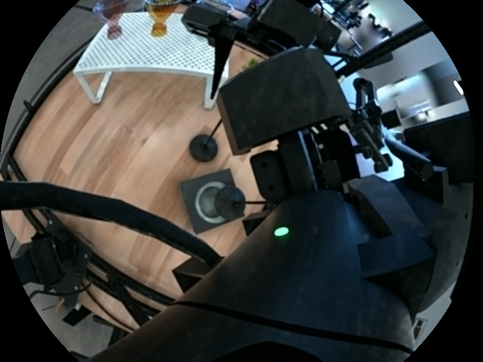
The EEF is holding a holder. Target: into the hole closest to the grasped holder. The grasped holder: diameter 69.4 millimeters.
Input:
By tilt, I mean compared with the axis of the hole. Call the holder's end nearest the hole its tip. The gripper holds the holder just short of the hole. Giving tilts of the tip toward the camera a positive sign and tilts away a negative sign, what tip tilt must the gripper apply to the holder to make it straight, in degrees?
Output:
-3°
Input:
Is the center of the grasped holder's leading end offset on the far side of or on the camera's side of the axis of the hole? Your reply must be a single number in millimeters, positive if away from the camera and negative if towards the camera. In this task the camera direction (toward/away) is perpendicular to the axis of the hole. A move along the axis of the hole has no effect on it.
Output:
27
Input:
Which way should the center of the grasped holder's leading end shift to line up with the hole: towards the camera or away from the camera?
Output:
Towards
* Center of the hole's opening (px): [216, 202]
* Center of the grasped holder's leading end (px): [230, 202]
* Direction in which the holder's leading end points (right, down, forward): [-0.44, 0.11, 0.89]
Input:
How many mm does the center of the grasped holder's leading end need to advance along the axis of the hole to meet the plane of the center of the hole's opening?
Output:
Can't tell exactly from nearly end-on: about 0 to 29 mm. A look from the side would help.
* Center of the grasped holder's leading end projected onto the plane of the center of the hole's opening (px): [228, 202]
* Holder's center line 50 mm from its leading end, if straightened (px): [239, 202]
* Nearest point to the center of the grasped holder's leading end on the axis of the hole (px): [217, 202]
